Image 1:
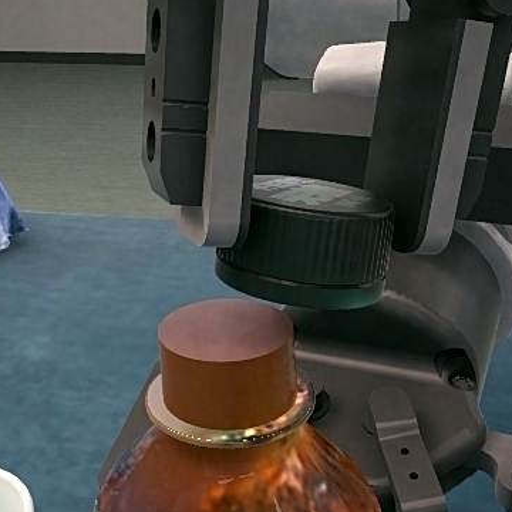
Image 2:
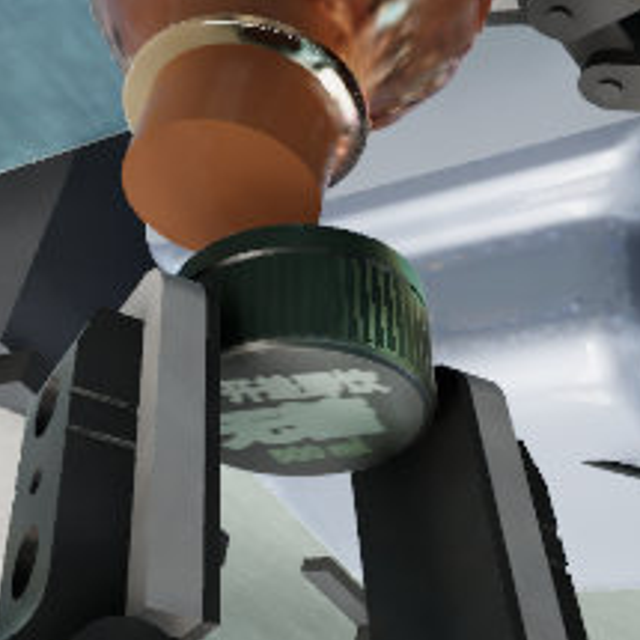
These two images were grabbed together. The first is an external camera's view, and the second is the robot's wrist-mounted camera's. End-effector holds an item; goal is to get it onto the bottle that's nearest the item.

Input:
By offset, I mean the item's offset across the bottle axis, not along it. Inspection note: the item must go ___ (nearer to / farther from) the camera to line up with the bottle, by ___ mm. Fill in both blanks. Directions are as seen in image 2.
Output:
Nearer to, 7 mm
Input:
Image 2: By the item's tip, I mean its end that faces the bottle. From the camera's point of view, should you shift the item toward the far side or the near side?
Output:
The near side
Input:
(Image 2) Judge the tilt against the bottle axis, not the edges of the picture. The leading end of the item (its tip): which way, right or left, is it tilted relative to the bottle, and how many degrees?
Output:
Left, 10°
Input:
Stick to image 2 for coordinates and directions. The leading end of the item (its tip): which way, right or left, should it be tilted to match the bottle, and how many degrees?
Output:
Right, 10°
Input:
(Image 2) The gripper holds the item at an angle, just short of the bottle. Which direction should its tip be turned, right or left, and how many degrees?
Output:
Right, 10 degrees
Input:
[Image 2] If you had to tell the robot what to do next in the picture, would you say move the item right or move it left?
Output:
I'd say move it left.
